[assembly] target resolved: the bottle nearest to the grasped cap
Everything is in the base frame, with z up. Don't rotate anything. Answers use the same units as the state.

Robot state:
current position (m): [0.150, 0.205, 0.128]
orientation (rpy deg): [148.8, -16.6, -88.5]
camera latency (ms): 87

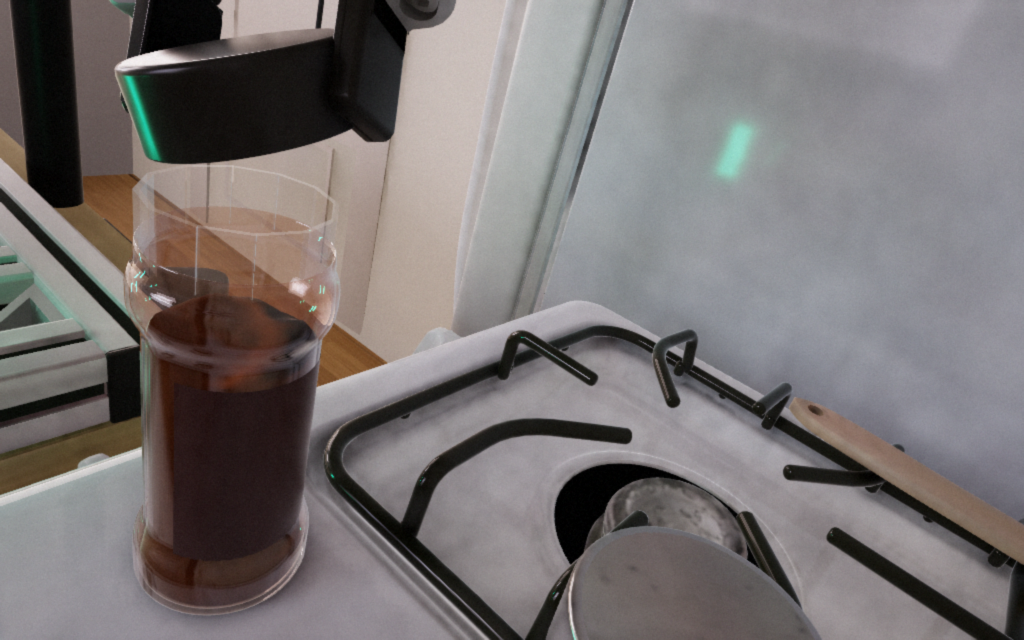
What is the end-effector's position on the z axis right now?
0.128 m
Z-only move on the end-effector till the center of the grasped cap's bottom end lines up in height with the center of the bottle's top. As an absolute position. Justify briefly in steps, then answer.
Now at [0.150, 0.205, 0.128]
Move by [0.000, 0.000, -0.013]
x: 0.150 + 0.000 = 0.150
y: 0.205 + 0.000 = 0.205
z: 0.128 - 0.013 = 0.115
Answer: [0.150, 0.205, 0.115]
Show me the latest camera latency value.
87 ms
